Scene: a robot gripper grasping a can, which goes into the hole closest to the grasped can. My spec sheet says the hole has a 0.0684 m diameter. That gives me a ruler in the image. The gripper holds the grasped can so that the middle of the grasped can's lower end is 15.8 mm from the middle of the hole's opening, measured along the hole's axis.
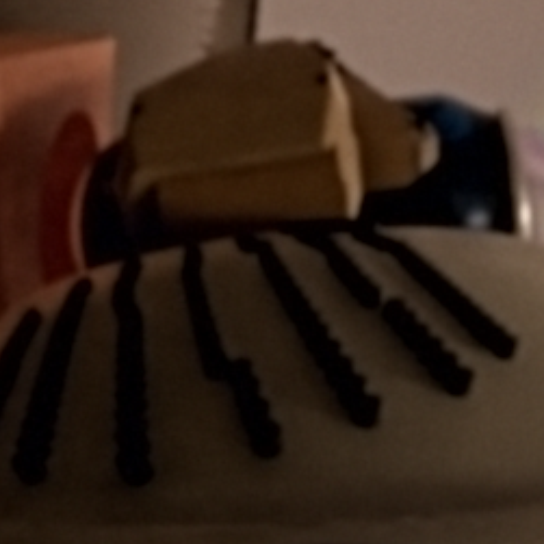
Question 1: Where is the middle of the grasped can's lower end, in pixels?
[123, 229]
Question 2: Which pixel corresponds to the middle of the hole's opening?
[75, 213]
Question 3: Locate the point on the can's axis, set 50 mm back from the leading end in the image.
[263, 226]
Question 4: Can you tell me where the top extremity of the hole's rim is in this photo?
[86, 110]
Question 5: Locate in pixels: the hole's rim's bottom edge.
[69, 317]
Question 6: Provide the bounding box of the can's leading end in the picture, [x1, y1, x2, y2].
[69, 147, 166, 311]
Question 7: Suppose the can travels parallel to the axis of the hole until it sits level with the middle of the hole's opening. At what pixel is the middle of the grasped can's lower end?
[77, 224]
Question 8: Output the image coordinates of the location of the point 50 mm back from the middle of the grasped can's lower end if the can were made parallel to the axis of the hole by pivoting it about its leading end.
[274, 241]
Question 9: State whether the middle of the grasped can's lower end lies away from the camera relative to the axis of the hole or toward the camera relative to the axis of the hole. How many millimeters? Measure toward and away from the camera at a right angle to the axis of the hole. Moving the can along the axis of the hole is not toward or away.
Hard to tell from this view: somewhere between 0.0 mm and 10.0 mm away. A closer look or another angle would help.
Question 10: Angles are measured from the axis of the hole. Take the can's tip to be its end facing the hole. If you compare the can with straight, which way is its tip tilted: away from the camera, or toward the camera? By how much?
Away from the camera, 24 degrees
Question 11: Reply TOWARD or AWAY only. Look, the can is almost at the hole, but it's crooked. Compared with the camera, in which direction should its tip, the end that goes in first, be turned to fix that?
TOWARD
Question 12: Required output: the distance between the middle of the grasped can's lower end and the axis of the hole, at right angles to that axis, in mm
5.1 mm
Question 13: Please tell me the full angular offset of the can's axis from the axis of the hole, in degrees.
25 degrees
